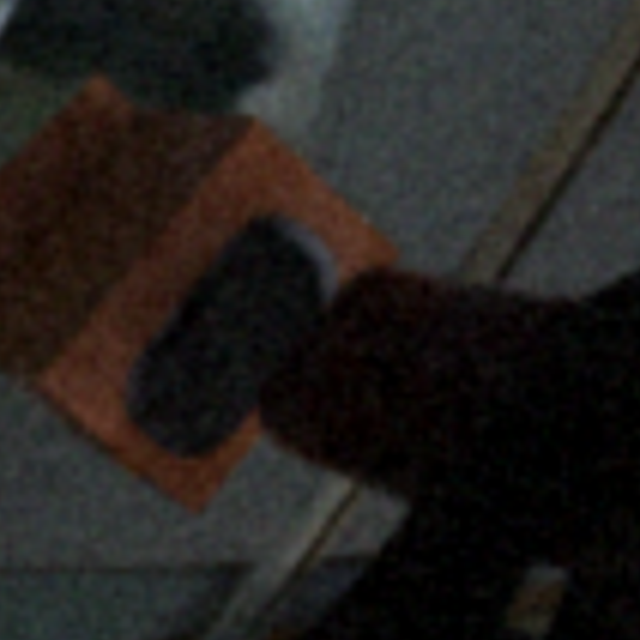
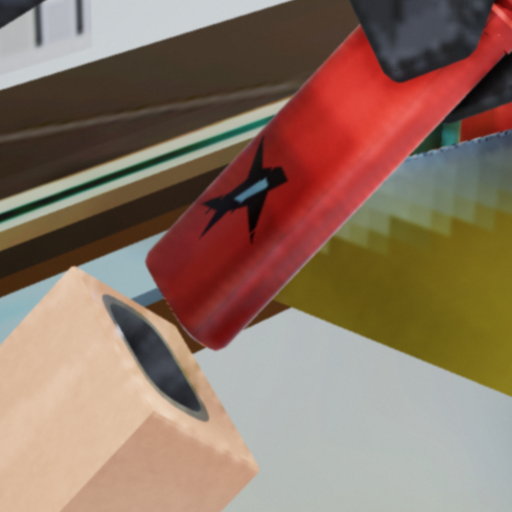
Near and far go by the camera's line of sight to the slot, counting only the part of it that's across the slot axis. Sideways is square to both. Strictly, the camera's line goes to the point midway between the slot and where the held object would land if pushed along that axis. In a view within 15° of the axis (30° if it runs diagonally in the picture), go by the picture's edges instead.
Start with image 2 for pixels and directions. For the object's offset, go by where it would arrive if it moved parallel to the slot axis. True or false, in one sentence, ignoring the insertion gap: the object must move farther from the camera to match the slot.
True, it must move farther from the camera.
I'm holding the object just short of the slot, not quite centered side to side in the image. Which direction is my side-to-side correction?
Rightward.
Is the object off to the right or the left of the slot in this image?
The left
